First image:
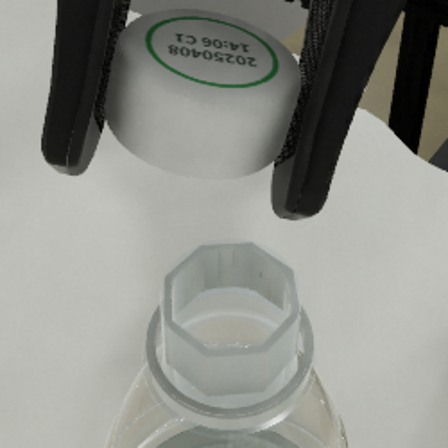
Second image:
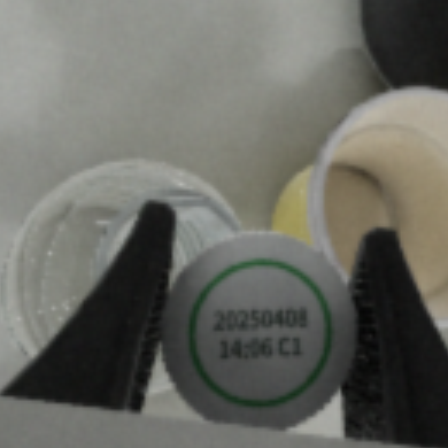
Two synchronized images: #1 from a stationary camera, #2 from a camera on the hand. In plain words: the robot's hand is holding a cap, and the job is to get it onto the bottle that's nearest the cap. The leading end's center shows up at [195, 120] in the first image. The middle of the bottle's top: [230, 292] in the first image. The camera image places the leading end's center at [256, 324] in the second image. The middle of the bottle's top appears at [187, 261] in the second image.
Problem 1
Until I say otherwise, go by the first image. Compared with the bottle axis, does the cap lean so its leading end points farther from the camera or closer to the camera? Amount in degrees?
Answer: closer, 5 degrees
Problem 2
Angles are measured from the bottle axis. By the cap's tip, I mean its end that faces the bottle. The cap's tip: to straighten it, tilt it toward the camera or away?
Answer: Away, by 5°.
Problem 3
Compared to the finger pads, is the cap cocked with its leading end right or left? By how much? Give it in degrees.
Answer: 0 degrees
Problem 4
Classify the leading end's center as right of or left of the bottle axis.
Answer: left
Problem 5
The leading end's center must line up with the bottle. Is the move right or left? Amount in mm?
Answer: right, 5.9 mm
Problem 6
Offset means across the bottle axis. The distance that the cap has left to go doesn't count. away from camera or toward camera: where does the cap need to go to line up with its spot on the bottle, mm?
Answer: toward camera, 11.9 mm
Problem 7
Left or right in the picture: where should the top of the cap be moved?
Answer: Left
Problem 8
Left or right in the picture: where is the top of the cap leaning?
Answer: Right
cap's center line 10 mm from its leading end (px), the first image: [207, 71]
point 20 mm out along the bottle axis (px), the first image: [231, 212]
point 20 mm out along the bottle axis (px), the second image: [211, 255]
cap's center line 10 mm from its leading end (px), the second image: [259, 330]
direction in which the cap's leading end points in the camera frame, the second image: [-0.13, 0.17, 0.98]
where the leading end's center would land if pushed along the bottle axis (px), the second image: [216, 324]
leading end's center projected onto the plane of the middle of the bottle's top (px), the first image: [198, 241]
